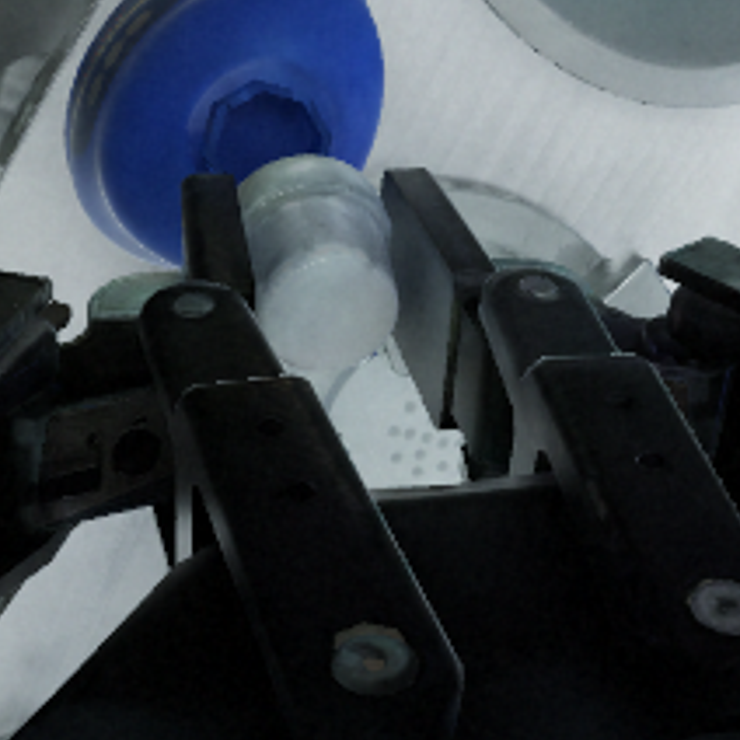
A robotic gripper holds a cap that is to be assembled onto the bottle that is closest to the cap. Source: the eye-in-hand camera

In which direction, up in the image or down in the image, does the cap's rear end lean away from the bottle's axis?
down
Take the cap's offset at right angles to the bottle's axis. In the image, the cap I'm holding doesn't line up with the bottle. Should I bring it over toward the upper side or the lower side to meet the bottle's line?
upper
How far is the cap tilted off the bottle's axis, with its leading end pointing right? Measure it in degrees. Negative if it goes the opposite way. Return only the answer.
+2
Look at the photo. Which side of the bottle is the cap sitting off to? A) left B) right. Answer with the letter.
B
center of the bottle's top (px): (269, 146)
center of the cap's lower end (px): (301, 228)
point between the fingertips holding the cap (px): (305, 233)
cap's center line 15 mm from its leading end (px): (319, 281)
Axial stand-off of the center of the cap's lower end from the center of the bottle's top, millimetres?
Hard to tell from nearly end-on: roughly 0 to 18 mm. A side view would help.
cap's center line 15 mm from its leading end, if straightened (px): (324, 248)
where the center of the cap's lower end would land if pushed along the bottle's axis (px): (292, 219)
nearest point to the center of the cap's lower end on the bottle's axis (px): (278, 152)
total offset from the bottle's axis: 11.9 mm
